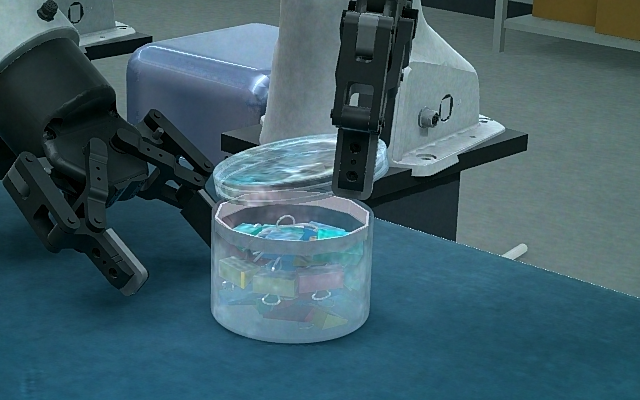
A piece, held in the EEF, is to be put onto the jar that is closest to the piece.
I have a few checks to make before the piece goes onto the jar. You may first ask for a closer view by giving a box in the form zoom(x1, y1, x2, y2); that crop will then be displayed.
zoom(170, 30, 530, 390)
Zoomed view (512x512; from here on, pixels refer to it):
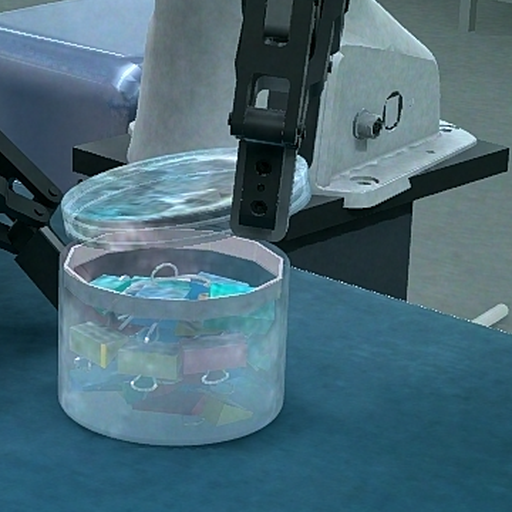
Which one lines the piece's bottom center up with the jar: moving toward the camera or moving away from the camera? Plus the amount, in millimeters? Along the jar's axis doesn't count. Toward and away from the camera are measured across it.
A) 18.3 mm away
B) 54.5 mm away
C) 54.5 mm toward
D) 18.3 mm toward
A
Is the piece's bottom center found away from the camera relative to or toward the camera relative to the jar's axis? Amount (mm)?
Toward, 18.3 mm
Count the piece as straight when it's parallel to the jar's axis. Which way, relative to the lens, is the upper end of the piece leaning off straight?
Away from the lens
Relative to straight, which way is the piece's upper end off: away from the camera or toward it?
Its upper end is off away from the camera.
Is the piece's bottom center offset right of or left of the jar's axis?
Right
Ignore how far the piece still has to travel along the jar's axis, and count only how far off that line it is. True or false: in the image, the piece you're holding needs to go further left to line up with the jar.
True
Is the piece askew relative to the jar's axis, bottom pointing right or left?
Right
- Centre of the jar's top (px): (174, 262)
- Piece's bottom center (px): (188, 210)
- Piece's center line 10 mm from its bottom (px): (184, 187)
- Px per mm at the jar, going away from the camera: 0.8
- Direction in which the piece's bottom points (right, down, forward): [0.15, 0.95, 0.28]
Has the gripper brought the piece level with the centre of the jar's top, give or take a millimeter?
No
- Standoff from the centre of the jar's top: 28.9 mm
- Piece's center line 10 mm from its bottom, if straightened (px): (189, 187)
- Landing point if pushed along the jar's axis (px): (186, 277)
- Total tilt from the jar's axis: 11°
